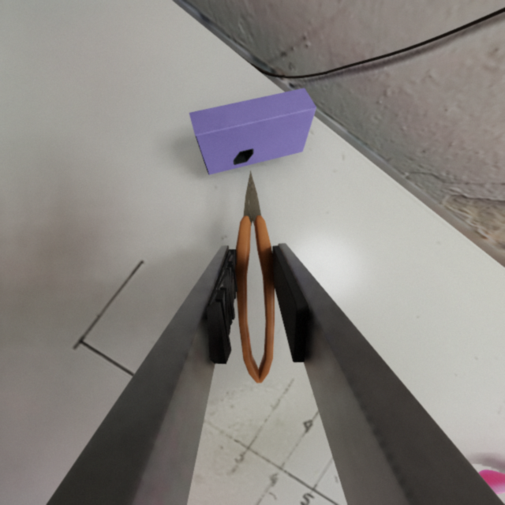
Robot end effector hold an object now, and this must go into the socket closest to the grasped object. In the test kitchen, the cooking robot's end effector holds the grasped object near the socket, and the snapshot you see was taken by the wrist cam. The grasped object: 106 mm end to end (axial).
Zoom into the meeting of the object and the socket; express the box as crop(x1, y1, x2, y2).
crop(190, 140, 300, 250)
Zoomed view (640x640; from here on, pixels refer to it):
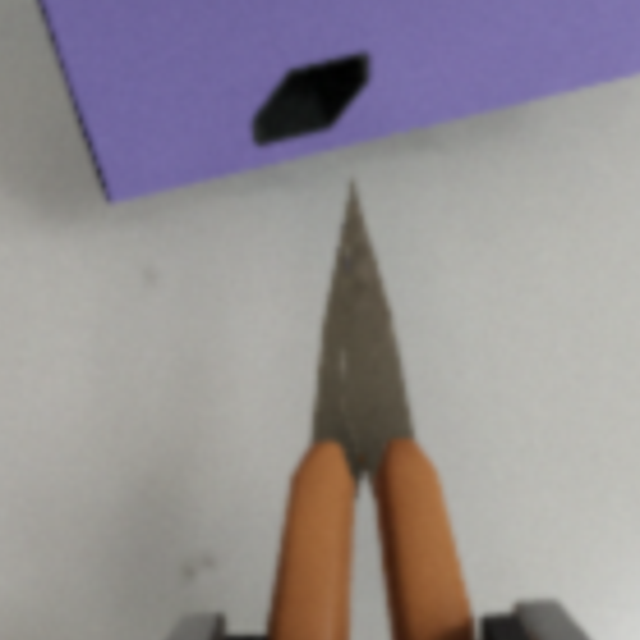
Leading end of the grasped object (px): (351, 181)
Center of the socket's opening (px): (310, 100)
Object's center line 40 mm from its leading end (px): (369, 594)
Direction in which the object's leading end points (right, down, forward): [-0.04, -0.99, 0.12]
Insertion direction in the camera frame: [-0.29, -0.91, 0.30]
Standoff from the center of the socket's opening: 12.5 mm
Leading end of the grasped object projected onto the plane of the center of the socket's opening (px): (315, 86)

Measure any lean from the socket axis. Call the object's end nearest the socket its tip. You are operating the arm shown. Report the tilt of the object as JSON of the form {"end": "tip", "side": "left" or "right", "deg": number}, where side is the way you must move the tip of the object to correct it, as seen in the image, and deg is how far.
{"end": "tip", "side": "left", "deg": 17}

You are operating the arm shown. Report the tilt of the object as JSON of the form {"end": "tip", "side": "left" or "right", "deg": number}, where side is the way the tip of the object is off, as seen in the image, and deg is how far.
{"end": "tip", "side": "right", "deg": 17}

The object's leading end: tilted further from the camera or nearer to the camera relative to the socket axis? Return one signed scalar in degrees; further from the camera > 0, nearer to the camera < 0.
-8

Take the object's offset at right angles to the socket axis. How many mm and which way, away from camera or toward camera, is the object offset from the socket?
1.3 mm toward the camera.
